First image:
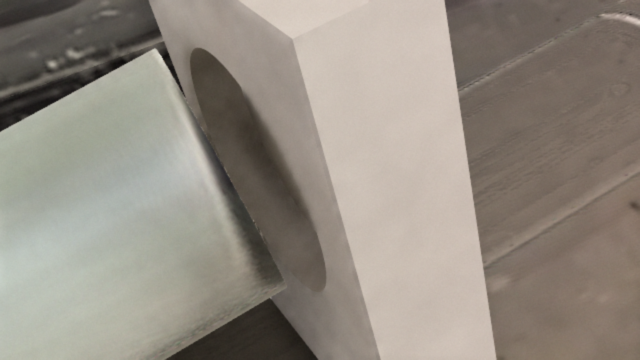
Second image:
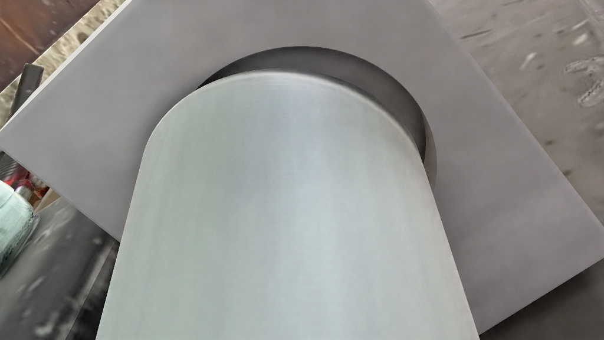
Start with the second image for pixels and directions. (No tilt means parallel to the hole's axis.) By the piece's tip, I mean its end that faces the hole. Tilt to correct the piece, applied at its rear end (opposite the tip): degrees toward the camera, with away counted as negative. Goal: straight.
9°
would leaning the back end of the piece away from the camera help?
no
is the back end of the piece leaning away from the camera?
yes
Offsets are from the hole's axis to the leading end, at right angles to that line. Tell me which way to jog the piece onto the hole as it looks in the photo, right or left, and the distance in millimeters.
Right, 5.2 millimeters
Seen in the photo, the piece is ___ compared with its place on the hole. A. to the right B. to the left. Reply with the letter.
B
